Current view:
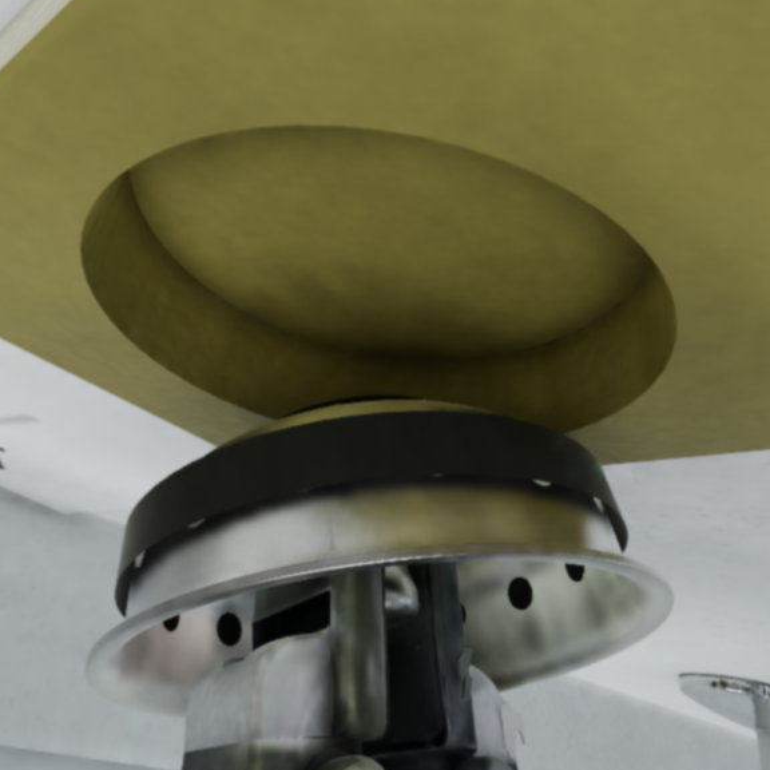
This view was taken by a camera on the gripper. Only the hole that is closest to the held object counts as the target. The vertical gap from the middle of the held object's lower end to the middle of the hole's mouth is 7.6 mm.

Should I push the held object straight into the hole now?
Not yet. Tilt the held object's rear end 15 degrees left and 9 degrees away from the camera, pivoting on its leading end. Shift the held object 0.0025 m left and 0.0299 m toward the camera. Then push it straight in.
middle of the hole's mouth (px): (365, 338)
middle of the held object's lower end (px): (360, 460)
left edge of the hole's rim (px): (90, 290)
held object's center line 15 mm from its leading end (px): (370, 547)
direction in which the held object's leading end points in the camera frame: [-0.10, -0.75, 0.65]
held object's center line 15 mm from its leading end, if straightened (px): (345, 549)
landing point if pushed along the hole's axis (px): (367, 420)
